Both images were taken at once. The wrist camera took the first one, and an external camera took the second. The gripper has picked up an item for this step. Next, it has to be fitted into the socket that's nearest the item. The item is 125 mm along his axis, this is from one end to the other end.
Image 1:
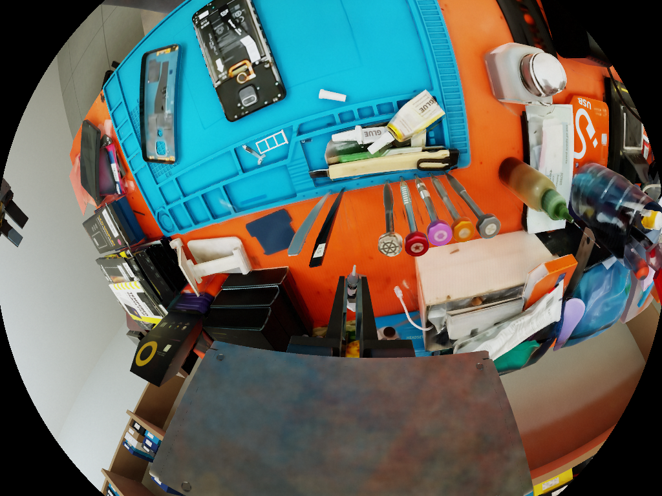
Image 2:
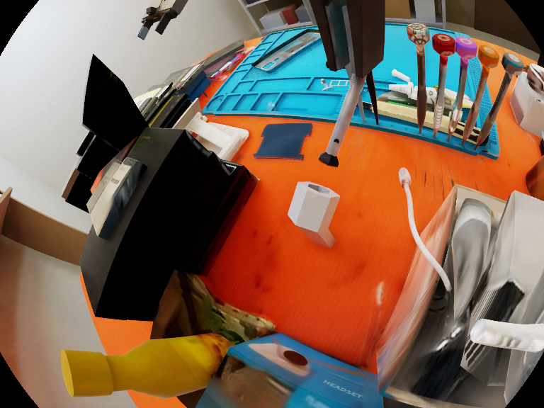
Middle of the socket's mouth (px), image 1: (353, 296)
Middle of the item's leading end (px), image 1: (351, 292)
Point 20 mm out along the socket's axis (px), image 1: (351, 292)
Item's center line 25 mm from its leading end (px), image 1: (351, 289)
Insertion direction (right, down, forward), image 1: [0.18, 0.40, 0.90]
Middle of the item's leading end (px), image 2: (327, 163)
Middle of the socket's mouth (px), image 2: (319, 188)
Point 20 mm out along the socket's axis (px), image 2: (328, 160)
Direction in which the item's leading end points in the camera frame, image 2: [-0.27, 0.84, 0.47]
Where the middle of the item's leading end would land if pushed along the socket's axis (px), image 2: (319, 188)
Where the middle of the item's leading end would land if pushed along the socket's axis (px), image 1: (352, 296)

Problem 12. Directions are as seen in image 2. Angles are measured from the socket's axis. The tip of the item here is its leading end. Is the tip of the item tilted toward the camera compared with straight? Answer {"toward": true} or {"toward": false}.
{"toward": false}

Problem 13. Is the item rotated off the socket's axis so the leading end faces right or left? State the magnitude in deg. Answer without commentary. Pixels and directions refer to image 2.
3° left
